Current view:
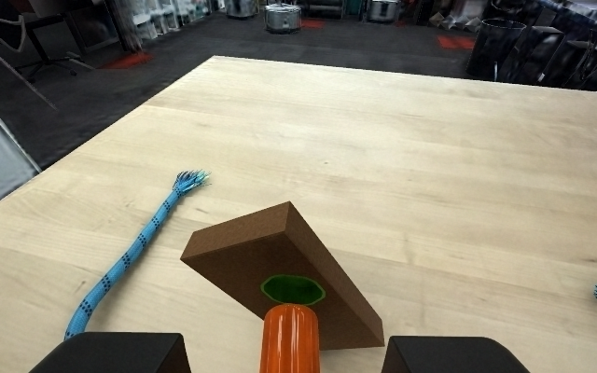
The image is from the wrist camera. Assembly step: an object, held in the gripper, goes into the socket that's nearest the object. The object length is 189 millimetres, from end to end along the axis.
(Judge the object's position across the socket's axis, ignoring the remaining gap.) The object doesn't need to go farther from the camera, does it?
No, it doesn't.
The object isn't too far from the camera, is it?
Yes, it is.
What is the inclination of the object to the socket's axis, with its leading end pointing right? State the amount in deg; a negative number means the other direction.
-6
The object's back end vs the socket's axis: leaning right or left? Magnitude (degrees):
6 deg right
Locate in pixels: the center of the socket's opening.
(292,291)
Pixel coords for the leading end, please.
(291,310)
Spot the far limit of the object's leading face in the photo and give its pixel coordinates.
(290,319)
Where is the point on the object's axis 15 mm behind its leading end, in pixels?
(290,340)
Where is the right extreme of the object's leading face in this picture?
(313,311)
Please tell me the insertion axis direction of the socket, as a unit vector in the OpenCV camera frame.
[0.10, -0.67, 0.73]
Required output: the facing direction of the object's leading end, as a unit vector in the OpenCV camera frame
[0.01, -0.69, 0.72]
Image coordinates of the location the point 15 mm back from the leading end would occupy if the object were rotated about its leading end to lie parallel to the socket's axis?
(287,339)
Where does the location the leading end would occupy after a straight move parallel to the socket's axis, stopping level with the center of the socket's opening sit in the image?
(293,294)
